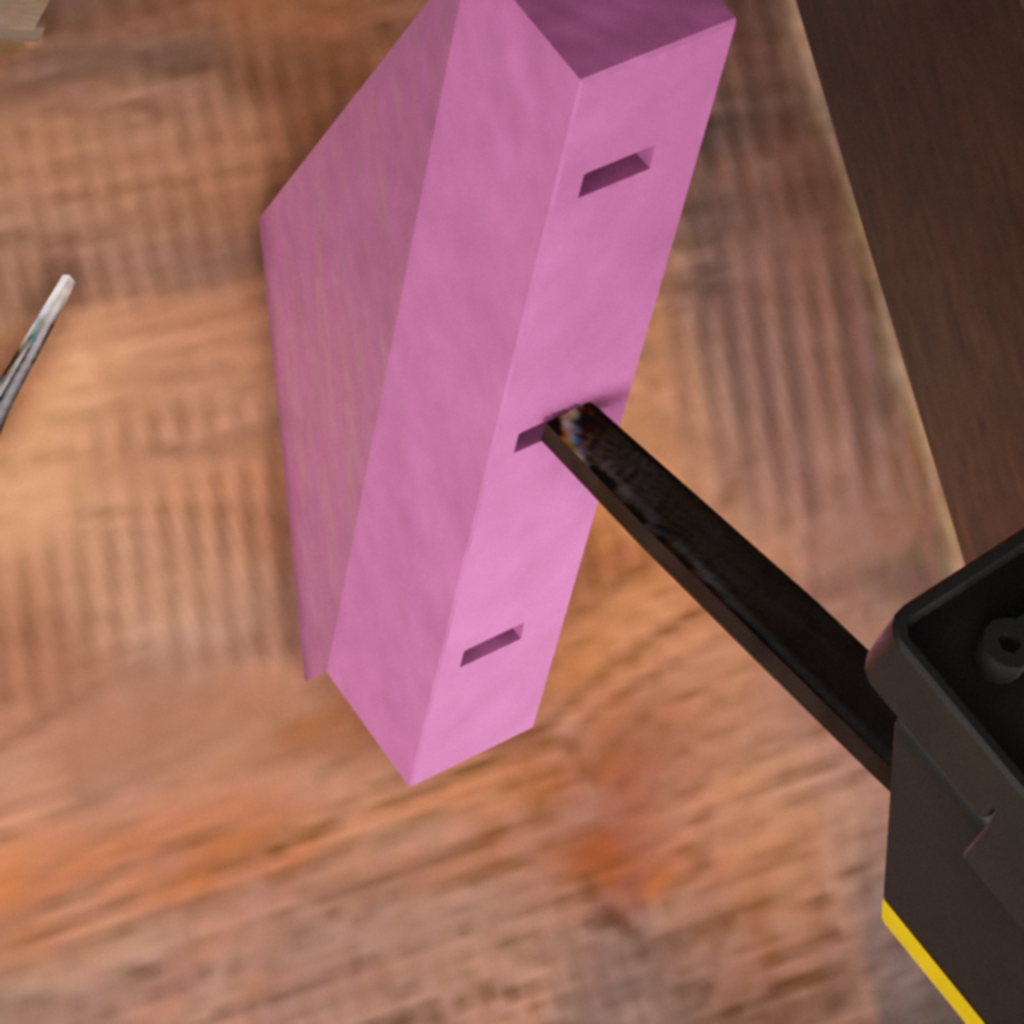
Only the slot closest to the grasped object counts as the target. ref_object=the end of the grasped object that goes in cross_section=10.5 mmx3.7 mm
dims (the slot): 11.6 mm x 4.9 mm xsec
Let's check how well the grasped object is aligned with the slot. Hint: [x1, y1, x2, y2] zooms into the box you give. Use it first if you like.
[420, 300, 740, 620]
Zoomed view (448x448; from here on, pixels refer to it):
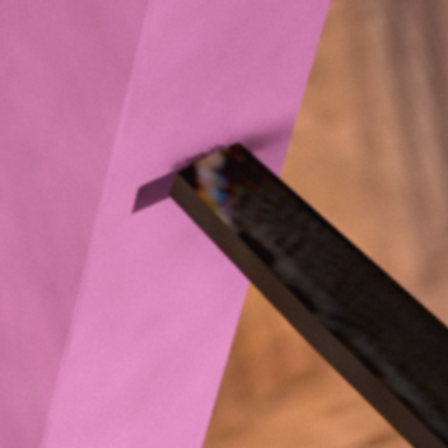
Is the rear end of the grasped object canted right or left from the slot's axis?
Right
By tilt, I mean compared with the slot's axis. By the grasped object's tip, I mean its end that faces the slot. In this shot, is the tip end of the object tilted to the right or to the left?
It's tilted to the left.
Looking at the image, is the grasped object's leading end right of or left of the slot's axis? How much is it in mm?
Right, 2.5 mm
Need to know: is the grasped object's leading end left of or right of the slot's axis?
Right
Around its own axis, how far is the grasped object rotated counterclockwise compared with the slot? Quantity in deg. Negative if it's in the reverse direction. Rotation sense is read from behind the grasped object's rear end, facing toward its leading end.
-8
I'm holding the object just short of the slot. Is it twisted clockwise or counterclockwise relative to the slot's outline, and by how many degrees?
Clockwise, 8 degrees.
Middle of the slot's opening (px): [181, 180]
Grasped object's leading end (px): [203, 168]
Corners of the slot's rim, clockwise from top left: [138, 186], [231, 145], [223, 173], [130, 215]
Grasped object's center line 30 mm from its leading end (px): [403, 361]
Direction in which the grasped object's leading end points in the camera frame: [-0.66, -0.65, 0.38]
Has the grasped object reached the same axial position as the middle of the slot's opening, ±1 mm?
Yes
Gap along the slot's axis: 0.8 mm
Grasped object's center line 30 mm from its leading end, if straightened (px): [371, 383]
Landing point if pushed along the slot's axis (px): [199, 162]
